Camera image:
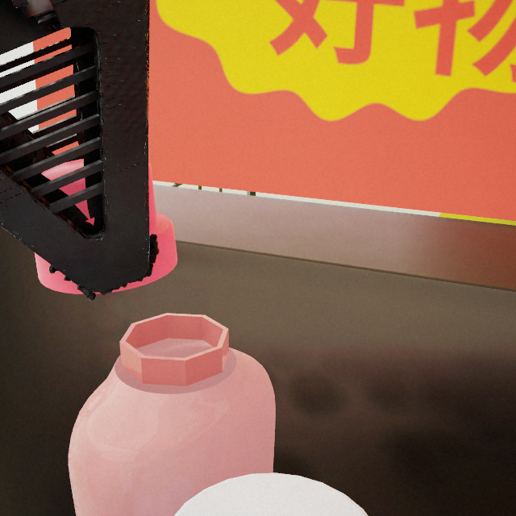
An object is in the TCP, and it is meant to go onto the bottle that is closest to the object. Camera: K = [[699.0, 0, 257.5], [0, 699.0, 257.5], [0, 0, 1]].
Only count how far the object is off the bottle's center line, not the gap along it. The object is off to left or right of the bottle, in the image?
Left
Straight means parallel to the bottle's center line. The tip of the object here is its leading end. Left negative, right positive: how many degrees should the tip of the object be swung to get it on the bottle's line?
-3°
